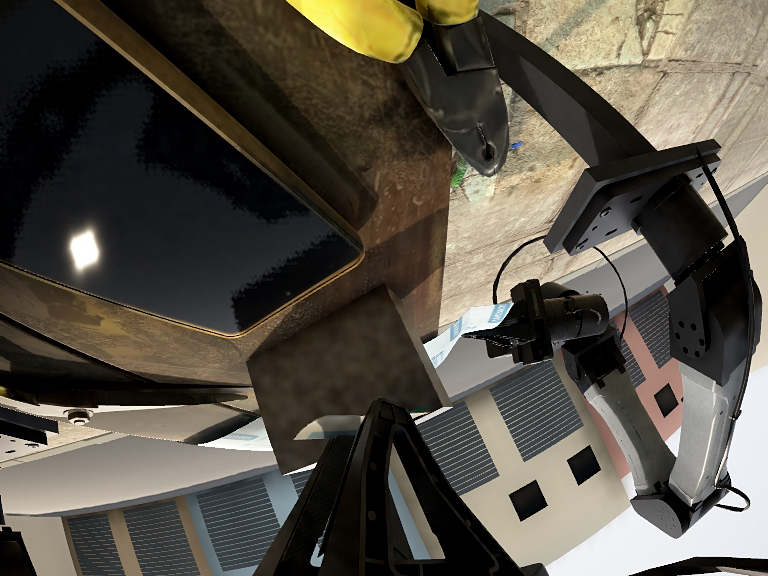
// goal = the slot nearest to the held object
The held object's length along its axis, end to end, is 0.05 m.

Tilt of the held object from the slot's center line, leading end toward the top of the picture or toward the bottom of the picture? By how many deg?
up, 1.3 deg
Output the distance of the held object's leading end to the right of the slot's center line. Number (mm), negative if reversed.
10
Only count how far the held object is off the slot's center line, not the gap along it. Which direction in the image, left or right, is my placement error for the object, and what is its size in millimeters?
Right, 10 mm
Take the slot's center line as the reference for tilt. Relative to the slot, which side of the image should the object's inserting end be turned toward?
Left
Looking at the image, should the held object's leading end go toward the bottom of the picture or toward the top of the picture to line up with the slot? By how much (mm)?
up, 2 mm
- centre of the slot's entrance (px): (406, 416)
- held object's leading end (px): (410, 421)
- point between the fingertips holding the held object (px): (373, 421)
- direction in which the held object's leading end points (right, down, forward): [0.71, 0.21, 0.67]
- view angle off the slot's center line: 15.6 deg
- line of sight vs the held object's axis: 41.5 deg
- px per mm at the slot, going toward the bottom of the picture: 2.0
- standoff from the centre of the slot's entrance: 28 mm
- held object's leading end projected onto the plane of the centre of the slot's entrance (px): (425, 419)
